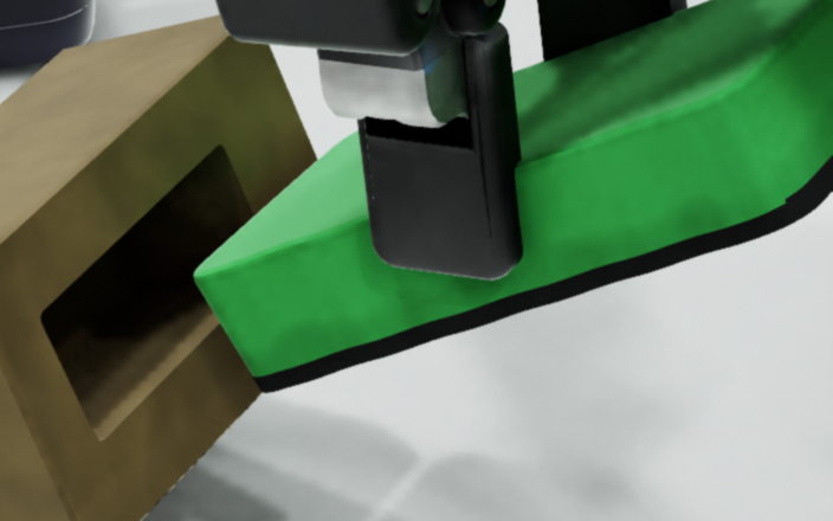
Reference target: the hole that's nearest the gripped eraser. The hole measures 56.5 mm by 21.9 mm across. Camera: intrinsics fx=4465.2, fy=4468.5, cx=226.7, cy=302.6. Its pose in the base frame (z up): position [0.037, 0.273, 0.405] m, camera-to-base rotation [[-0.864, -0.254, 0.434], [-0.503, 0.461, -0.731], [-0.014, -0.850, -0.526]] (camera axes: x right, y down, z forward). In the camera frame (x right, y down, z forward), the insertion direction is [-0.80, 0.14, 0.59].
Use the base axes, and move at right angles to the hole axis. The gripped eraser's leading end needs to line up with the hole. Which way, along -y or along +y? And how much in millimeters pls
23.6 mm +y
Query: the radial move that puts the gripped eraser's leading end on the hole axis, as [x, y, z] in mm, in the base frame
[2.9, 23.6, 8.4]
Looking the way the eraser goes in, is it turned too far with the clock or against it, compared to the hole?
With it
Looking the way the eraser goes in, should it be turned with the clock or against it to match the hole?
Against it
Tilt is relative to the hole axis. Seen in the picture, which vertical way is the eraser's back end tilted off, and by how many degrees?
Up, 7.0°
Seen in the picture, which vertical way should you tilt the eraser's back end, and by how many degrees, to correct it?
Down, 7.0°
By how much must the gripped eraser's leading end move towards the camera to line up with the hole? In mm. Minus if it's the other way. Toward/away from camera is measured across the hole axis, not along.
25.2
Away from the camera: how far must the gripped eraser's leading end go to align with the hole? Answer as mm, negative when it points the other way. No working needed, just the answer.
-25.2
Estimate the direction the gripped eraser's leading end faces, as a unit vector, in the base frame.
[0.85, 0.03, -0.53]
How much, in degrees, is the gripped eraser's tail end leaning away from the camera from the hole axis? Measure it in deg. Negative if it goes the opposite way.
-3.3
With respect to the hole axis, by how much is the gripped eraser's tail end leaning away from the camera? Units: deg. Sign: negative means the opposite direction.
-3.3
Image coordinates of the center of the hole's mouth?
[161, 289]
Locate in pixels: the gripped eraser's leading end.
[295, 264]
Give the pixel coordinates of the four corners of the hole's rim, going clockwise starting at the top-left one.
[38, 315], [222, 141], [275, 266], [97, 446]
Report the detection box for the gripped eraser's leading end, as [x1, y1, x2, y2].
[184, 137, 400, 396]
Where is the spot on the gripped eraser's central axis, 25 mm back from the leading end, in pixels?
[420, 221]
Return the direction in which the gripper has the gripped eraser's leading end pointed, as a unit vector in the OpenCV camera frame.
[-0.74, 0.25, 0.63]
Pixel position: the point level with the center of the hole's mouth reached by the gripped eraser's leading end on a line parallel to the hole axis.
[257, 271]
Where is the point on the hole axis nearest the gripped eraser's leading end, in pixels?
[199, 283]
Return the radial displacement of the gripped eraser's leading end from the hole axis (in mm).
25.2
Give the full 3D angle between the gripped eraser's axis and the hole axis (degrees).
7.7
